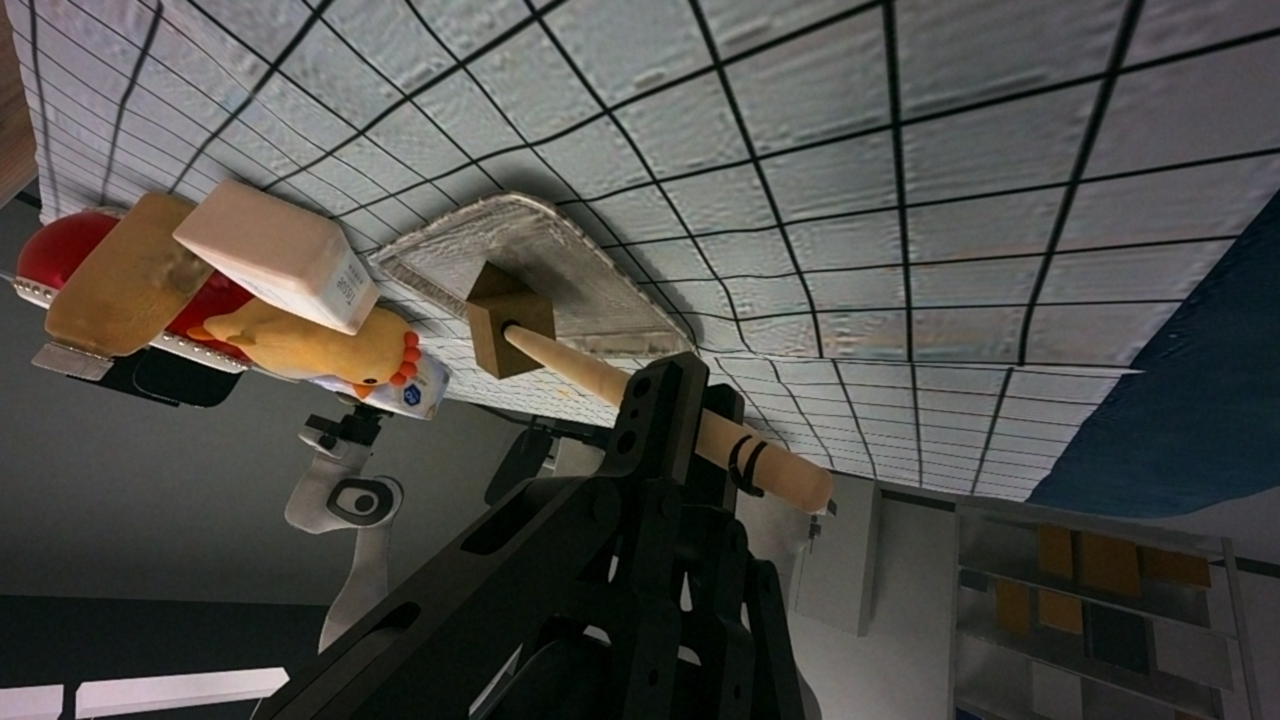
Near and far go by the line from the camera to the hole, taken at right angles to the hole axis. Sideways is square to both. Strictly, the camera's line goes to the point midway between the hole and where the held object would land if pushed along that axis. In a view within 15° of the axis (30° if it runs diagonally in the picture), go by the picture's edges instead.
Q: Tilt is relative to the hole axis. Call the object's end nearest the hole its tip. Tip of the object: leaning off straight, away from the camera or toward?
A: Away
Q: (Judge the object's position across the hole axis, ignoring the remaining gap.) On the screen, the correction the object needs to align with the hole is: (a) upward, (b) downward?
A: (a) upward
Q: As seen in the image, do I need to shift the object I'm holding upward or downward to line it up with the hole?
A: upward
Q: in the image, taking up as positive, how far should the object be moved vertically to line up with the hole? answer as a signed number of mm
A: +1.7 mm
